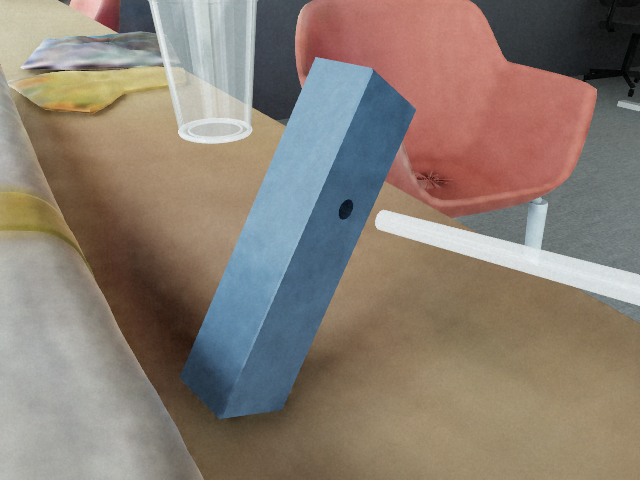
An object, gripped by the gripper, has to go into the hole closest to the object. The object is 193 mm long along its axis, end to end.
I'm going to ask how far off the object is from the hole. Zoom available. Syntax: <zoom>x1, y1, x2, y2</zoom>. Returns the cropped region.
<zoom>320, 130, 500, 310</zoom>
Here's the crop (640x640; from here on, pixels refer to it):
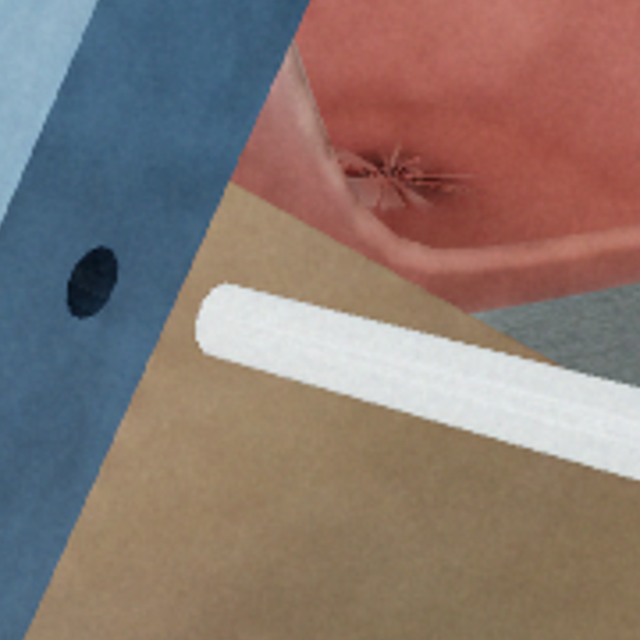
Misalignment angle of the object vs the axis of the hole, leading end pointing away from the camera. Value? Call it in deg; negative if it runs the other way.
5
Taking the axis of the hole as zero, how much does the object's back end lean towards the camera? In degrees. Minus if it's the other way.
5
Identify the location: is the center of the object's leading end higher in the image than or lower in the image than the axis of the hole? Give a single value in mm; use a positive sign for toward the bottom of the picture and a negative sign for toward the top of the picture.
-1.5
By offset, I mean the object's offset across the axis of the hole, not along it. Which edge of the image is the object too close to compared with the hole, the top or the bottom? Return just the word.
top
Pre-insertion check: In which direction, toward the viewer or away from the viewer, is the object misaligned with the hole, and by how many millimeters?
Toward the viewer, 1.9 mm
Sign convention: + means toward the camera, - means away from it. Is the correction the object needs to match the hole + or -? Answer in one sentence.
The correction is -.
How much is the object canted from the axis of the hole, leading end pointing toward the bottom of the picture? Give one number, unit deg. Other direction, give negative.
7
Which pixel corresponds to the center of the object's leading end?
[220, 320]
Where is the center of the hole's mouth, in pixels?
[92, 282]
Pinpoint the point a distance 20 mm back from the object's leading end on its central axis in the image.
[433, 378]
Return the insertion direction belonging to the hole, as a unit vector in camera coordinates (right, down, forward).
[-0.70, -0.37, 0.61]
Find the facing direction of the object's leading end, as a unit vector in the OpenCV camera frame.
[-0.69, -0.24, 0.68]
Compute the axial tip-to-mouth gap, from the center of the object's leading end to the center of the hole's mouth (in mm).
14.6
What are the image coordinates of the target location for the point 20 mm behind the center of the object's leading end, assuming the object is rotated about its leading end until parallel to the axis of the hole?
[432, 413]
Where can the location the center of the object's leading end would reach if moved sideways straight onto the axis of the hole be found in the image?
[223, 341]
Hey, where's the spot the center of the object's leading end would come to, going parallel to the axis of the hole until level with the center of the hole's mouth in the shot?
[87, 261]
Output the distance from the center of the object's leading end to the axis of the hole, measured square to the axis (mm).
2.4
